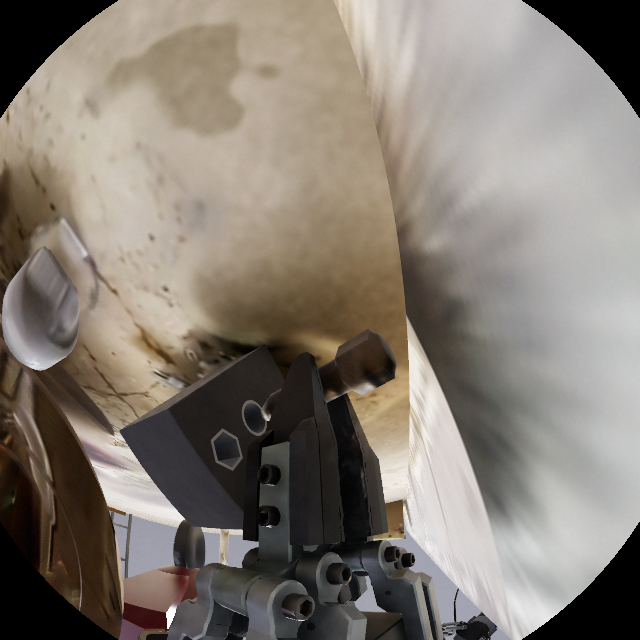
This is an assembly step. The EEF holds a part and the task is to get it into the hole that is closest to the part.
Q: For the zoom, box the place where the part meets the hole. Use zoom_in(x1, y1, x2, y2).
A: zoom_in(170, 280, 370, 480)
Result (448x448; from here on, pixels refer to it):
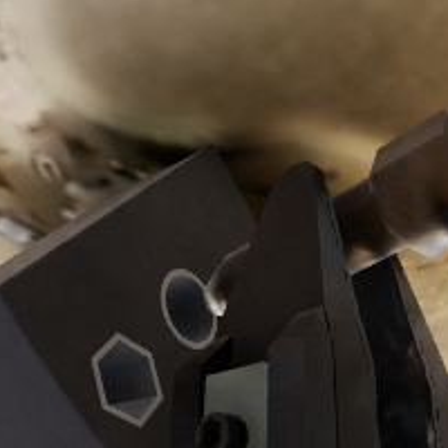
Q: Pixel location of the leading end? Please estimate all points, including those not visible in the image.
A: (213, 301)
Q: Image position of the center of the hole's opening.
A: (190, 308)
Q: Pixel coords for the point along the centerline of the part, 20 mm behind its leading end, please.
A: (299, 258)
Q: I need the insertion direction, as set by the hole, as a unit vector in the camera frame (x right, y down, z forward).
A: [-0.86, 0.44, 0.28]
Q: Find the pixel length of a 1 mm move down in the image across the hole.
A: 5.1
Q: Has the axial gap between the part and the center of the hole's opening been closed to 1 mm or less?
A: no
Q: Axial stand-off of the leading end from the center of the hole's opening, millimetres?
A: 10.5 mm
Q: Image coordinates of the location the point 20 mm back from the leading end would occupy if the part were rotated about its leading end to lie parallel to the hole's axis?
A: (308, 266)
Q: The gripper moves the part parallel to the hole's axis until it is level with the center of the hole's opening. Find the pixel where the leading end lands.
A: (170, 315)
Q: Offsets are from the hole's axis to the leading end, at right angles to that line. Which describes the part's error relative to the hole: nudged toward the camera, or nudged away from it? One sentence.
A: It's nudged toward the camera.
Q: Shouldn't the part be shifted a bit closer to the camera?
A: No
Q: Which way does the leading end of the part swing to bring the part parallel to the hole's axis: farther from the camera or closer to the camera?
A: closer
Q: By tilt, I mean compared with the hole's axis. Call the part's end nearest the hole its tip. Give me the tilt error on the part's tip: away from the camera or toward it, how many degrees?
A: Away from the camera, 5°
